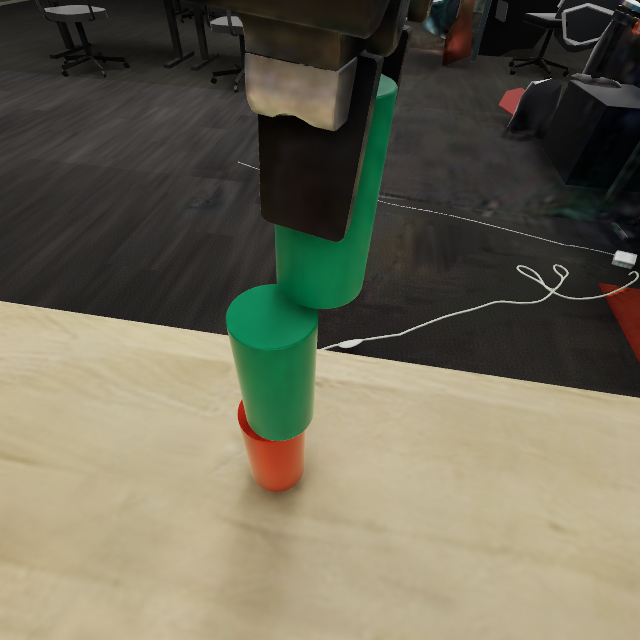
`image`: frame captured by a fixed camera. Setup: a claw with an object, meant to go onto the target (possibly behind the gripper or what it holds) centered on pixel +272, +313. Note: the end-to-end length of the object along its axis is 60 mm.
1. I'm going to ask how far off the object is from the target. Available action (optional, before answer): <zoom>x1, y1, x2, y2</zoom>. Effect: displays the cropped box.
<zoom>160, 140, 480, 460</zoom>
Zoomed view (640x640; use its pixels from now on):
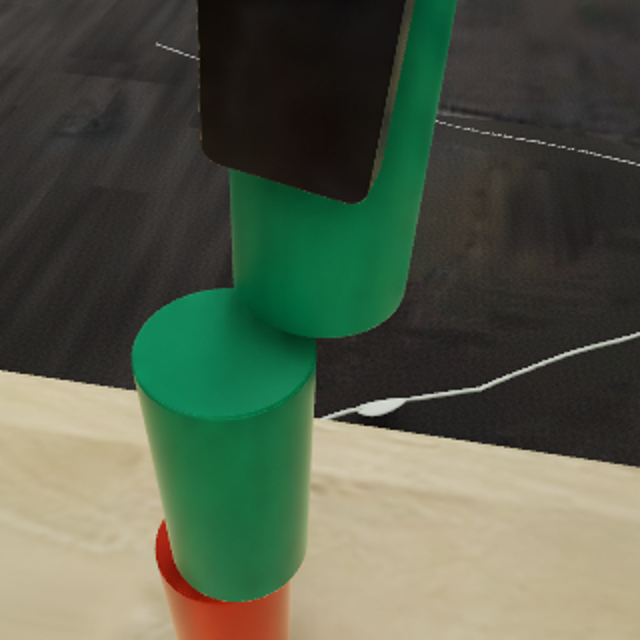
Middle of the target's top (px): (224, 347)
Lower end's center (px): (319, 280)
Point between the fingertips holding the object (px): (330, 110)
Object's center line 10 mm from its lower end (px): (322, 232)
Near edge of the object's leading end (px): (324, 340)
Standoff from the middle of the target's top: 1.9 mm
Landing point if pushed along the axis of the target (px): (319, 288)

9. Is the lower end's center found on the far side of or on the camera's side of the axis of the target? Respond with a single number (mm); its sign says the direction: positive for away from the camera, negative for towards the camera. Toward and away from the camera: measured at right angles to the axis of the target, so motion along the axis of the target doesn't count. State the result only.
+13.9

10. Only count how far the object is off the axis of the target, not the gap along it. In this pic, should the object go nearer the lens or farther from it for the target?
Nearer

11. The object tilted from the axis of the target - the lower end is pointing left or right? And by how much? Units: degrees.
Left, 1°

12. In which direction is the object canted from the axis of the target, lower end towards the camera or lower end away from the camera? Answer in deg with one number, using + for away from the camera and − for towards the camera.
-1
